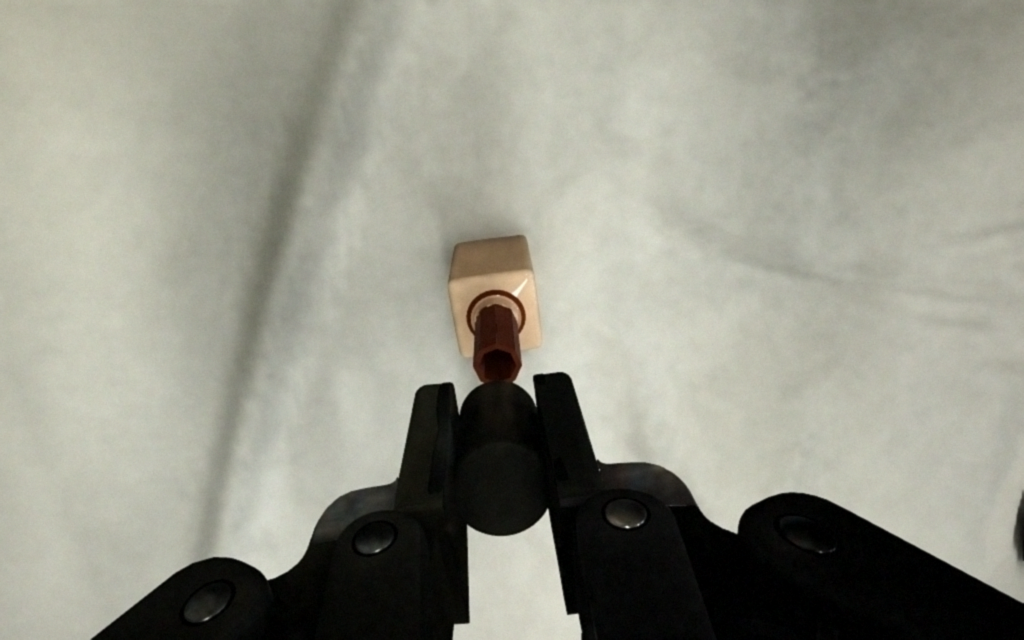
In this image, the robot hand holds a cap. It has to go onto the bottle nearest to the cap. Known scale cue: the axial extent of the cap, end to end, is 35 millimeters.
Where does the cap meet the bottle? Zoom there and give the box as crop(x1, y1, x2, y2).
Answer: crop(280, 300, 610, 630)
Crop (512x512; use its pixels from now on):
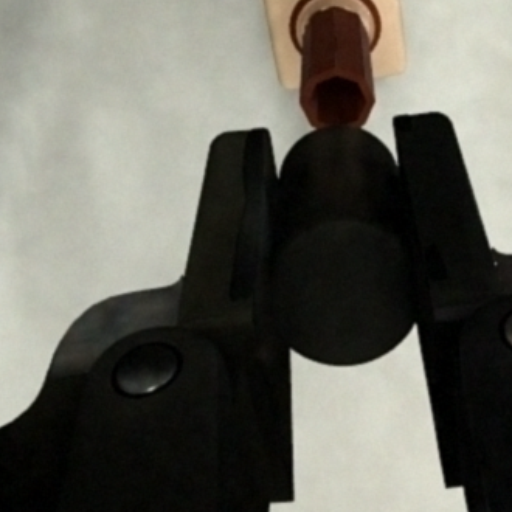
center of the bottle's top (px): [337, 102]
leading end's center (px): [339, 182]
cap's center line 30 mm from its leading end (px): [342, 275]
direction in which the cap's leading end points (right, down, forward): [-0.03, -0.18, 0.98]
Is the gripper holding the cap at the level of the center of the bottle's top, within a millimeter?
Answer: no
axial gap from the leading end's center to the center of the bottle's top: 29.1 mm
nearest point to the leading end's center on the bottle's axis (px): [340, 197]
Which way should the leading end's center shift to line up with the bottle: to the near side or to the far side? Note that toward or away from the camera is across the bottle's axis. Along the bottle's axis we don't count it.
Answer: far side
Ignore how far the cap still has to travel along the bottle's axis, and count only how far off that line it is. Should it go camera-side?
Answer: No.
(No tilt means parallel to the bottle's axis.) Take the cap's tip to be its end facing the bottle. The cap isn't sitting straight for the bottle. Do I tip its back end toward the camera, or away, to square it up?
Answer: Away
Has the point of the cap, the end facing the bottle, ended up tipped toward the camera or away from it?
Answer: Away from it
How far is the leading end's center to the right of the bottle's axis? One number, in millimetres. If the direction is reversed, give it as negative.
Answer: -0.1
